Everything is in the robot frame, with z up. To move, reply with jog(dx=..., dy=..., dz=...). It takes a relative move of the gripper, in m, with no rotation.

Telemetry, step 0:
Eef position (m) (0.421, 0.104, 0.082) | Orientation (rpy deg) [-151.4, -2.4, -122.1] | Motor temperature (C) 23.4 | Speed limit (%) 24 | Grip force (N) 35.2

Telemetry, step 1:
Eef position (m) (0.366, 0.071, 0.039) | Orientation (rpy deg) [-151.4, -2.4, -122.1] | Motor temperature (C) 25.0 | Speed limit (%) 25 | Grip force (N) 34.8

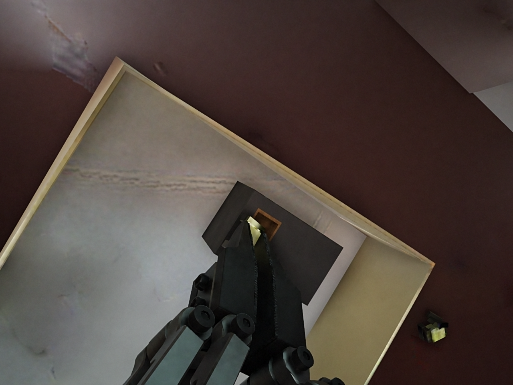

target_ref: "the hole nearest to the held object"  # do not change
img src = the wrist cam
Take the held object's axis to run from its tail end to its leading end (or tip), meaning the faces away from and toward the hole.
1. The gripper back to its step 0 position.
jog(dx=0.055, dy=0.033, dz=0.043)

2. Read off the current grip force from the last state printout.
34.8 N
